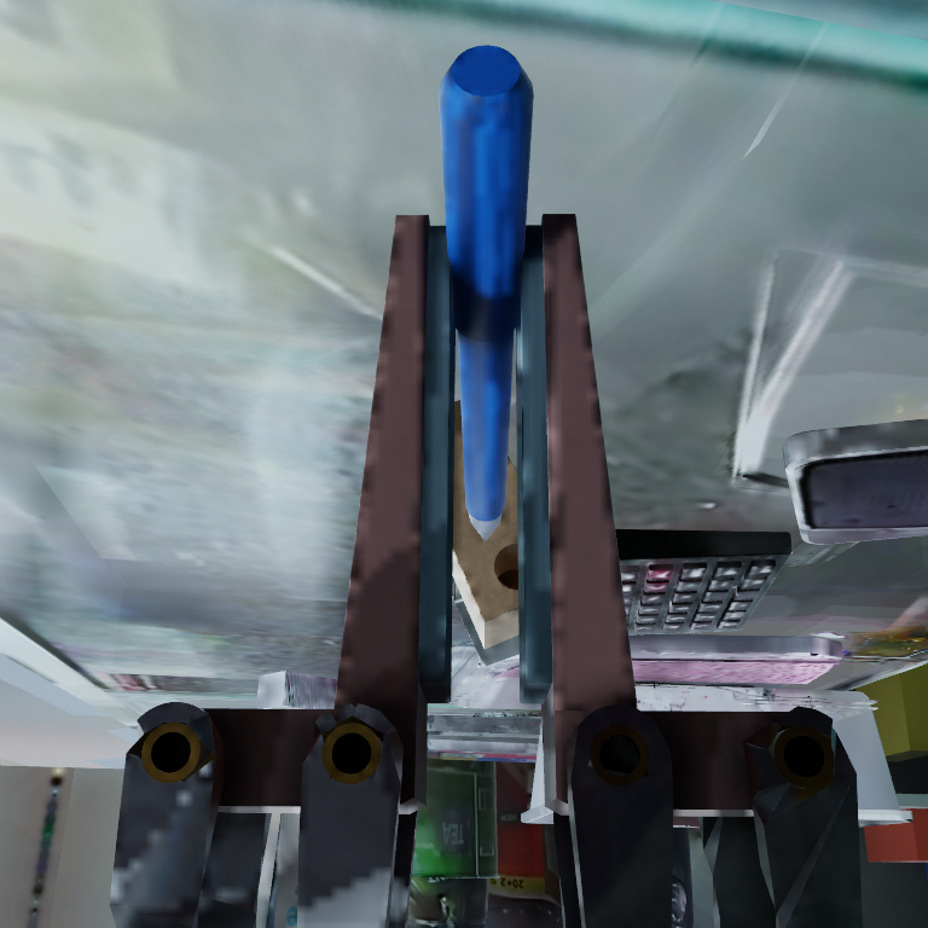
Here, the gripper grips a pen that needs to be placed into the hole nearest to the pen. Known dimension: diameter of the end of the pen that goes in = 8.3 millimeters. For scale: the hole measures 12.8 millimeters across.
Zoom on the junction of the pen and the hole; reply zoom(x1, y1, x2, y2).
zoom(410, 490, 610, 690)
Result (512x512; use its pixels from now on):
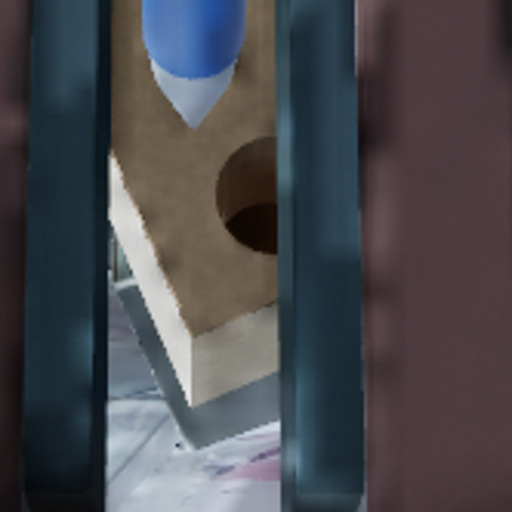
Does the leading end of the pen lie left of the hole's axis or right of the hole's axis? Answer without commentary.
Left
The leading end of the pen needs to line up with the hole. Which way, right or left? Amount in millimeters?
Right, 8.4 mm
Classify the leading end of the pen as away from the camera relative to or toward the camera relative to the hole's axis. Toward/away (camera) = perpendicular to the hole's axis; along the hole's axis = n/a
Toward
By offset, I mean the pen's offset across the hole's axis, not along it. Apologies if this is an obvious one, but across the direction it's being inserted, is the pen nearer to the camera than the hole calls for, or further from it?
nearer
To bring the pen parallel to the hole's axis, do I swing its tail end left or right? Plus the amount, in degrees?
0°
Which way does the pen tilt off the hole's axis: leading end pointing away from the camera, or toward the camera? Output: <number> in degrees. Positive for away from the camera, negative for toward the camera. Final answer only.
-2
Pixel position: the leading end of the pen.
(193, 123)
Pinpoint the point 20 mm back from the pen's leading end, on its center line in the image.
(193, 40)
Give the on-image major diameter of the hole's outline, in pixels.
123 px
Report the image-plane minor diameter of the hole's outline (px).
118 px
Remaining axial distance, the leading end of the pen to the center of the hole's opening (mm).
38.9 mm
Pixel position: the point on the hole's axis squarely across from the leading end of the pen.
(289, 72)
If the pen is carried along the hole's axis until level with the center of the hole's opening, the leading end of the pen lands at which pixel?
(194, 240)
